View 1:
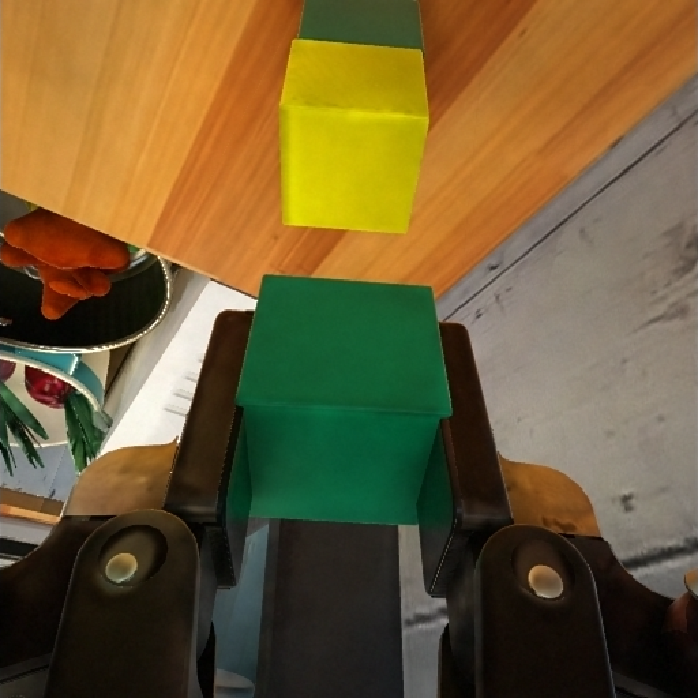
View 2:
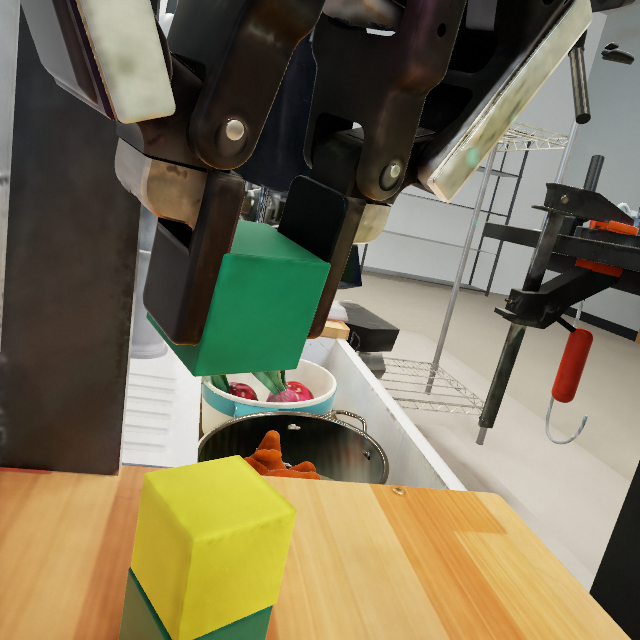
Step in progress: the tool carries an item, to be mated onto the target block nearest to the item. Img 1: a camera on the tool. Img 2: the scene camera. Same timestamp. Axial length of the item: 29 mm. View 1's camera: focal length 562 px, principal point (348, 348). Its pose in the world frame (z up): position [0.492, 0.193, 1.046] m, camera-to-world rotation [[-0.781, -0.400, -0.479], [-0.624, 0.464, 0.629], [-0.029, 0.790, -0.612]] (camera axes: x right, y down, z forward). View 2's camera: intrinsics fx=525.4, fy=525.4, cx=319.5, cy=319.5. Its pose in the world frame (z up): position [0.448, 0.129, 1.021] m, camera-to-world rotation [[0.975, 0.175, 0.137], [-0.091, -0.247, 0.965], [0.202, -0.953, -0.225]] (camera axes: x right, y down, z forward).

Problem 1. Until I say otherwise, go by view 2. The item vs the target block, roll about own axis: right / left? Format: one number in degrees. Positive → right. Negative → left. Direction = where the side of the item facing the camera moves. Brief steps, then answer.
Across its leading end, its midline runs from (167, 345) to (267, 342)
Matched to the target block, that would run from (167, 345) to (267, 342)
So it's rolled about 0°
=> 0

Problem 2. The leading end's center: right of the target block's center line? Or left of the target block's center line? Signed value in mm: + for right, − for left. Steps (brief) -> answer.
Leading end at (221, 344), target block at (220, 490)
Gap along the axis ≈ 36.2 mm
Pushed straight on, it lands at (199, 470)
Its miss has a component of 23.9 px left
Scale that way ≈ 3.83 px/mm
Offset = 23.9 / 3.83 = 6.2 mm
=> -6.2

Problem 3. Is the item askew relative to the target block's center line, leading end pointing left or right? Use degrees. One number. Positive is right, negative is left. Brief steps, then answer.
Leading end at (221, 344)
20 mm back along its center line: (240, 272)
If it were straight, that would be at (233, 267)
The difference has a component of 7.4 px right
At about 4.14 px/mm, that's 7.4 / 4.14 = 1.8 mm
Its back end leans asin(1.8 / 20) = 5° that way, so its leading end points left
=> -5

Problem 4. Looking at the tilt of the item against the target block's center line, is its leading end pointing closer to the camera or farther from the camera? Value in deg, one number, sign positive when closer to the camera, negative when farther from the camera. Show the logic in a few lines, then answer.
Leading end at (221, 344)
20 mm back along its center line: (240, 272)
If it were straight, that would be at (233, 267)
The difference has a component of 1.8 px closer to the camera
At about 0.67 px/mm, that's 1.8 / 0.67 = 2.7 mm
Its back end leans asin(2.7 / 20) = 8° that way, so its leading end points farther from the camera
=> -8

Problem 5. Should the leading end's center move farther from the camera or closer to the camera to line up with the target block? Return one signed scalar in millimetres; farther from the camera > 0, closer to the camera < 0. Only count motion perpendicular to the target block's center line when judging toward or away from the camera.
-8.5

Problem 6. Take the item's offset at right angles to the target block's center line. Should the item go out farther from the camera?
No
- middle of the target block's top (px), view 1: (349, 177)
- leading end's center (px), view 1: (342, 341)
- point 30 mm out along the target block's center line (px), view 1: (344, 278)
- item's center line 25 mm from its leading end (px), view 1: (338, 449)
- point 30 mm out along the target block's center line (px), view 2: (239, 382)
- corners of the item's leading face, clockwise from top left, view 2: (144, 318), (241, 318), (297, 370), (193, 378)
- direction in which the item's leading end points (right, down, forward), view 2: [-0.30, 0.89, 0.34]
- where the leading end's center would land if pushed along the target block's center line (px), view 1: (348, 216)
